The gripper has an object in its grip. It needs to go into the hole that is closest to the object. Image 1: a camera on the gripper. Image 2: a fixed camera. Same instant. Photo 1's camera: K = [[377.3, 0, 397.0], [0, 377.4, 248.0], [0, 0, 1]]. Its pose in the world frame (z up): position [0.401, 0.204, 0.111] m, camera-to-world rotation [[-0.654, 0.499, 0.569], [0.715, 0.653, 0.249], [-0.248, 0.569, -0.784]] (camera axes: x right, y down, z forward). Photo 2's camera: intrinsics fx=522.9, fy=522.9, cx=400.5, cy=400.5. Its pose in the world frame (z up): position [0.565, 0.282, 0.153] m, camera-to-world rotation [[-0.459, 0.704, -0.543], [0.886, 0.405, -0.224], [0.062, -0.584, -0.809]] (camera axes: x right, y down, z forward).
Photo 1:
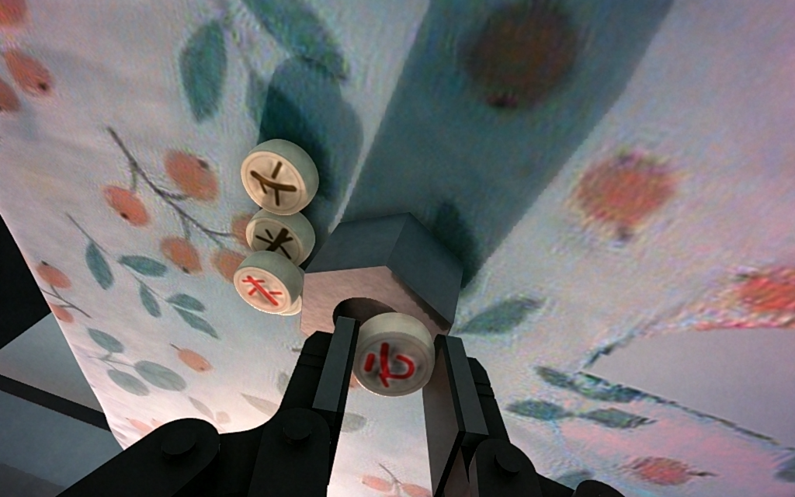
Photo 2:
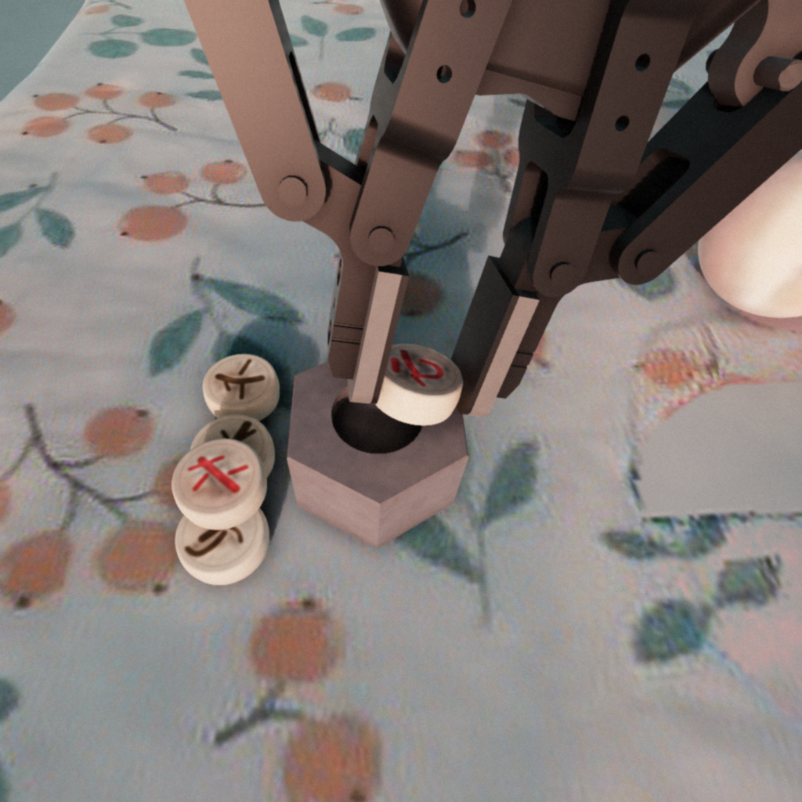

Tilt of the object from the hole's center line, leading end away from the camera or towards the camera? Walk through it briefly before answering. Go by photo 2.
Leading end at (410, 397)
10 mm back along its center line: (420, 368)
If it were straight, that would be at (413, 374)
The difference has a component of 8.3 px away from the camera
At about 2.92 px/mm, that's 8.3 / 2.92 = 2.8 mm
Its tail end leans asin(2.8 / 10) = 16° that way, so its leading end points towards the camera
=> Towards
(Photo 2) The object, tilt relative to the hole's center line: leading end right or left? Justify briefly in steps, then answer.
Leading end at (410, 397)
10 mm back along its center line: (420, 368)
If it were straight, that would be at (413, 374)
The difference has a component of 6.1 px right
At about 3.77 px/mm, that's 6.1 / 3.77 = 1.6 mm
Its tail end leans asin(1.6 / 10) = 9° that way, so its leading end points left
=> Left
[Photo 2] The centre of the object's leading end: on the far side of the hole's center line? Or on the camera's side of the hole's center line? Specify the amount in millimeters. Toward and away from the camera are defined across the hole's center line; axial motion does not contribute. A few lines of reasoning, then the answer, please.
Photo 2: leading end at (410, 397), hole at (377, 413)
Photo 1: leading end at (393, 344), hole at (369, 327)
Let g be the gap along the axis, d the offset away from photo 2's camera, and s the offset to the right in photo 2
s ≈ 8.8 mm
In photo 2 it looks 4.9 mm out along the axis: 0.57 g + 0.82 d - 0.04 s = 4.9
In photo 1 it looks 2.1 mm out along the axis: 0.77 g - 0.63 d + 0.01 s = 2.1
Solving: g = 5.0 mm, d = 2.9 mm
=> Far side, 2.9 mm
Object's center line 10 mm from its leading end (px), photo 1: (393, 366)
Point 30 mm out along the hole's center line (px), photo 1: (335, 409)
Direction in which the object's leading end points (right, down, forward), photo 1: [0.00, -0.40, 0.92]
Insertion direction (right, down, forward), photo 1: [0.25, -0.57, 0.78]
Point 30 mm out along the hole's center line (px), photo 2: (381, 341)
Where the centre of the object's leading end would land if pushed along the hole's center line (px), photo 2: (409, 407)
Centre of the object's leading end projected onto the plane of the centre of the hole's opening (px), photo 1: (397, 332)
